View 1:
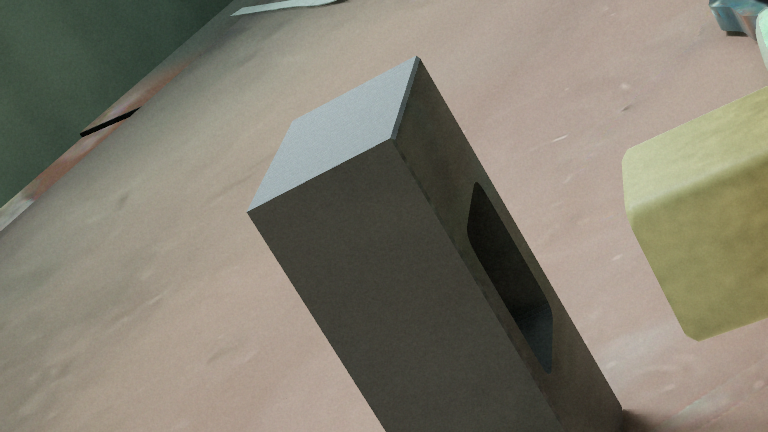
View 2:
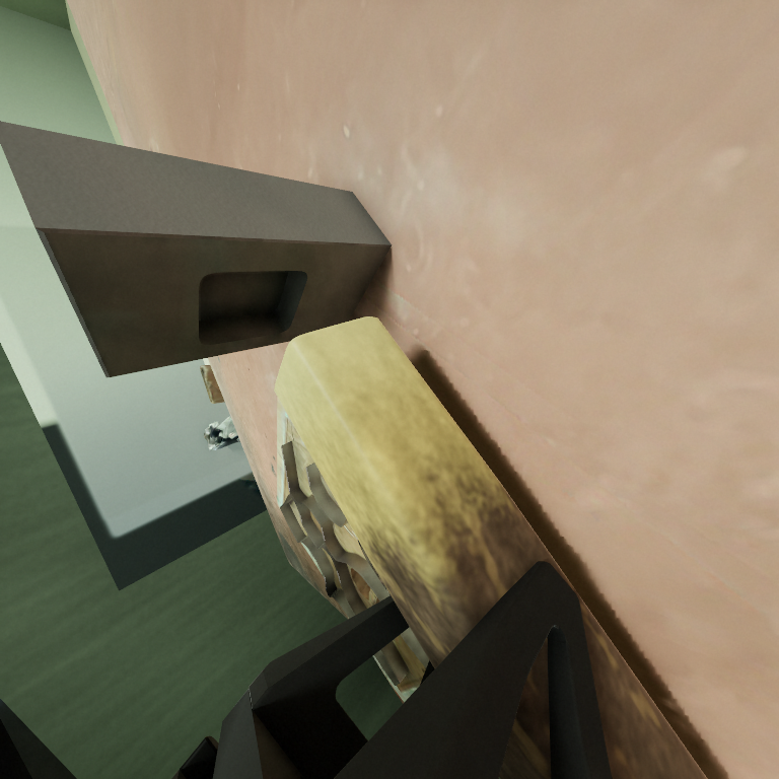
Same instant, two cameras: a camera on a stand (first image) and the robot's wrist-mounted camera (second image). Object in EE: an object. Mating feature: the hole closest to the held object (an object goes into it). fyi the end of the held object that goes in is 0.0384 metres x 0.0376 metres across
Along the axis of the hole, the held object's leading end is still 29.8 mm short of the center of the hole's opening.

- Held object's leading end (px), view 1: [652, 247]
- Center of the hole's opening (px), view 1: [512, 275]
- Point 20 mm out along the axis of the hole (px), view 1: [590, 237]
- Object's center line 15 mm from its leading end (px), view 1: [714, 222]
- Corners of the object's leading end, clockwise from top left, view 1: [617, 150], [679, 274], [689, 350], [622, 217]
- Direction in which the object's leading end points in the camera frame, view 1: [-0.88, 0.38, 0.29]
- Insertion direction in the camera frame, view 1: [-0.86, 0.43, 0.27]
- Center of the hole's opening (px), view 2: [254, 309]
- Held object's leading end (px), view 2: [322, 350]
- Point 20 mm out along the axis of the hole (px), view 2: [277, 349]
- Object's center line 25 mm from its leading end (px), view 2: [357, 404]
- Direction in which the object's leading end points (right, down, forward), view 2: [-0.55, -0.82, 0.14]
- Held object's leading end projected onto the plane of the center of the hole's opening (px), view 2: [286, 291]
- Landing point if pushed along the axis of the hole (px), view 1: [536, 301]
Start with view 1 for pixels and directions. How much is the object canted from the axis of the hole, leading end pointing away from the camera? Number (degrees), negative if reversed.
1
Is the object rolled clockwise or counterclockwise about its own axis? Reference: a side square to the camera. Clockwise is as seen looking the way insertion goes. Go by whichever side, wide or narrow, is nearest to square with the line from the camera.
Counterclockwise
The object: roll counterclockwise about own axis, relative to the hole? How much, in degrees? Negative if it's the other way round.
4
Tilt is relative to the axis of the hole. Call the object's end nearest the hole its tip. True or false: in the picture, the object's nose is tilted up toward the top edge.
True
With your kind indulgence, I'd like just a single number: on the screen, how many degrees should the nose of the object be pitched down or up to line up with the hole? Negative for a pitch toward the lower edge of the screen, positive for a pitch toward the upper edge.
-3°
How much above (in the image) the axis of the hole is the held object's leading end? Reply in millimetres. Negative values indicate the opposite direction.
-7.9
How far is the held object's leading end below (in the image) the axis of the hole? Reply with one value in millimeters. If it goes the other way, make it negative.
7.9
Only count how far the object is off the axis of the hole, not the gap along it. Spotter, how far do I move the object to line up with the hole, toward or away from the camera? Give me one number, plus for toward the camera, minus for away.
+12.0 mm
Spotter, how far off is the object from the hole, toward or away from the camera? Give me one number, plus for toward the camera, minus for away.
-12.0 mm
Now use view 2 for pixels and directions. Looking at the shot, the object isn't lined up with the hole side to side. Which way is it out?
Right
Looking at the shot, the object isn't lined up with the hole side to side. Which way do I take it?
Left
